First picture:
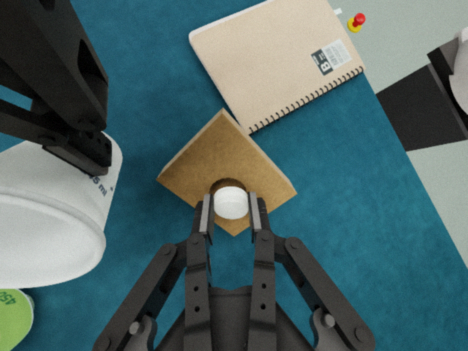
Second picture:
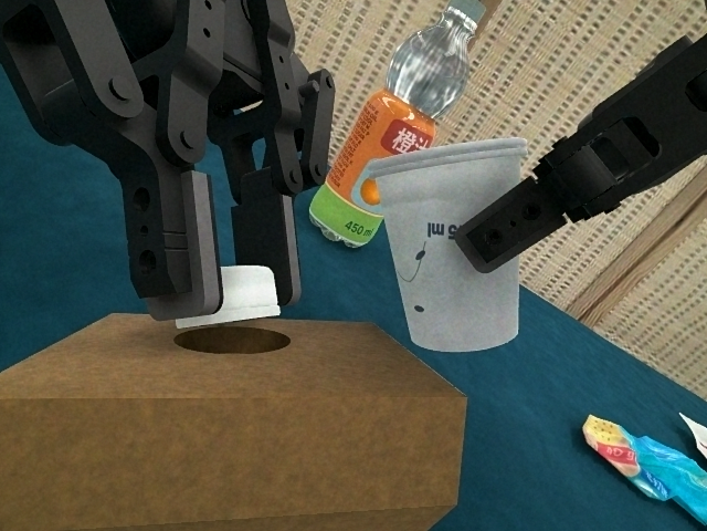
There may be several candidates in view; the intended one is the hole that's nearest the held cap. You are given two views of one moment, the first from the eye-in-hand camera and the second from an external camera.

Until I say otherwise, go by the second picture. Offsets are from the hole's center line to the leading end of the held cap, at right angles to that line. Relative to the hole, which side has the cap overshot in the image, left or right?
Left
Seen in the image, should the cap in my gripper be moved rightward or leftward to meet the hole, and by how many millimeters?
Rightward, 1.4 mm
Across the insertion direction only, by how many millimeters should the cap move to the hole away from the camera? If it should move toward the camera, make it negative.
+2.4 mm
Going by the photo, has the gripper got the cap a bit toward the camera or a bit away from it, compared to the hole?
A bit toward the camera, 2.4 mm.
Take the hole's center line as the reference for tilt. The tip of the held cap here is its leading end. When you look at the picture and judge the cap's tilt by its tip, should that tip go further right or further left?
The tip should go further left.
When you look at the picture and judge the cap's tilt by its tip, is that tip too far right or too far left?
The tip is too far right.
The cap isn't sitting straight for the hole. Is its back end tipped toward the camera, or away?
Away
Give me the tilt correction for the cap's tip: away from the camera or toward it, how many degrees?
Away from the camera, 11°
